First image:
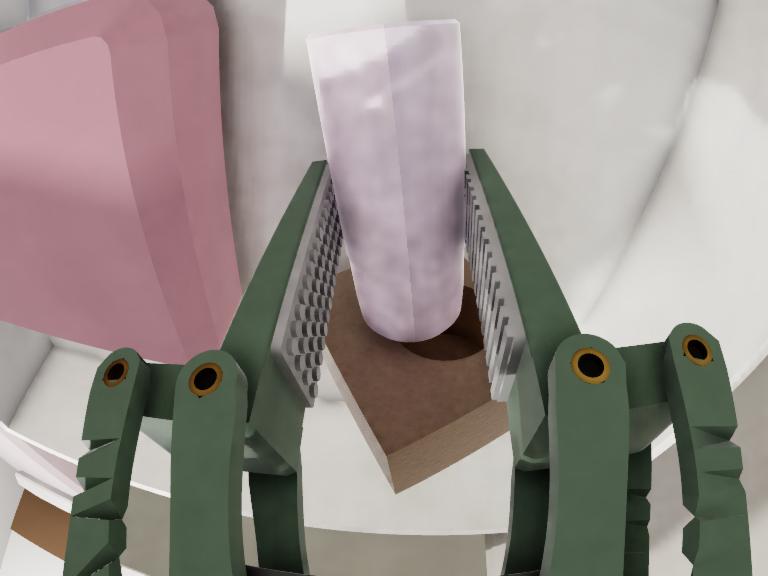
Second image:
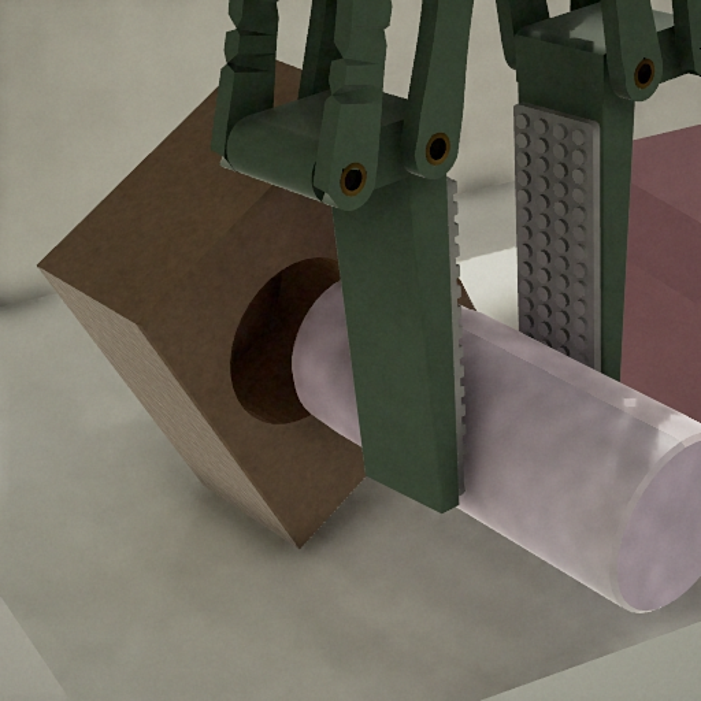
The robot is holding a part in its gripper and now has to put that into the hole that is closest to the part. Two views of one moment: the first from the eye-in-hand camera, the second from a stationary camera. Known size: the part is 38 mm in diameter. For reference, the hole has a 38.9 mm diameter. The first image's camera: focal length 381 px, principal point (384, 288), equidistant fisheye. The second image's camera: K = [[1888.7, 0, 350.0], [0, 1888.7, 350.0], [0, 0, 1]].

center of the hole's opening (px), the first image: (444, 317)
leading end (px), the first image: (411, 309)
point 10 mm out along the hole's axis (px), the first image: (444, 297)
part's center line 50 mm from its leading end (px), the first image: (399, 183)
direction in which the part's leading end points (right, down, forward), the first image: [0.11, 0.77, 0.63]
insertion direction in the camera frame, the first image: [0.10, 0.75, 0.66]
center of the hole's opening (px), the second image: (300, 341)
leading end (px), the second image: (346, 340)
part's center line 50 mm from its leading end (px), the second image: (508, 430)
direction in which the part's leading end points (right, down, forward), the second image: [-0.67, -0.37, 0.65]
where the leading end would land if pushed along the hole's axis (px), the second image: (341, 338)
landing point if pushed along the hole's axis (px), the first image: (412, 312)

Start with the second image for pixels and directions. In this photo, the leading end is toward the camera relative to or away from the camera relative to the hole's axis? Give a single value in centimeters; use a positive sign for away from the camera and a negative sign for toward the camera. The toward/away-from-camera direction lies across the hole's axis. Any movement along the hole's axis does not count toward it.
+1.1

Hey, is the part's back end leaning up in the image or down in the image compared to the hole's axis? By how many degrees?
down, 0.7 deg

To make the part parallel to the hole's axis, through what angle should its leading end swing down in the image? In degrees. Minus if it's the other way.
+0.7

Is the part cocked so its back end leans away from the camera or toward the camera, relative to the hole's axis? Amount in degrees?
away, 2.0 deg

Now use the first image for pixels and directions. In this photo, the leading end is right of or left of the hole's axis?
left

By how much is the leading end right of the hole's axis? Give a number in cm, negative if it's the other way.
-1.2

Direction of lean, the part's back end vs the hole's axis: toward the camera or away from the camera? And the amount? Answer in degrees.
away, 1.8 deg
